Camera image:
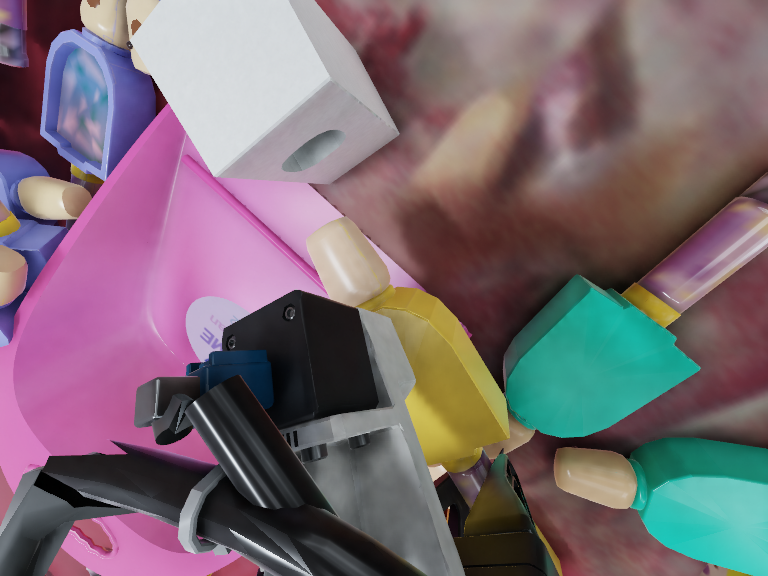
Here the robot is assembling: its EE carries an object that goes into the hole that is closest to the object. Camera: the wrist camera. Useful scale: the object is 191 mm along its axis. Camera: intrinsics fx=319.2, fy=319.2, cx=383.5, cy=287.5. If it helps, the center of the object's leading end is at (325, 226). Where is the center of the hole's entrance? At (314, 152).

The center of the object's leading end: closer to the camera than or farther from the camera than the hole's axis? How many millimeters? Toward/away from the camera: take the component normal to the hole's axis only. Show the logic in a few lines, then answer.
Leading end at (325, 226), hole at (314, 152)
Gap along the axis ≈ 26.8 mm
Pushed straight in, it lands at (291, 168)
Its miss has a component of 3.0 px farther from the camera
Scale that way ≈ 0.86 px/mm
Offset = 3.0 / 0.86 = 3.5 mm
Answer: 3.5 mm farther

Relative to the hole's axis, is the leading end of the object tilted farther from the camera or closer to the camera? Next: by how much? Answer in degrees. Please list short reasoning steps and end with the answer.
Leading end at (325, 226)
50 mm back along its center line: (384, 325)
If it were straight, that would be at (383, 326)
The difference has a component of 0.6 px farther from the camera
At about 0.5 px/mm, that's 0.6 / 0.5 = 1.2 mm
Its tail end leans asin(1.2 / 50) = 1° that way, so its leading end points closer to the camera
Answer: 1 degree closer

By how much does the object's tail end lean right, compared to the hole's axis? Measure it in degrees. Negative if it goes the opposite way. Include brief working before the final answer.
Leading end at (325, 226)
50 mm back along its center line: (384, 325)
If it were straight, that would be at (383, 326)
The difference has a component of 1.3 px right
At about 2.26 px/mm, that's 1.3 / 2.26 = 0.6 mm
Its tail end leans asin(0.6 / 50) = 1° that way, so its leading end points left
Answer: 1
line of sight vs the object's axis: 83 degrees
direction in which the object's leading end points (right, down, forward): [-0.50, -0.85, -0.14]
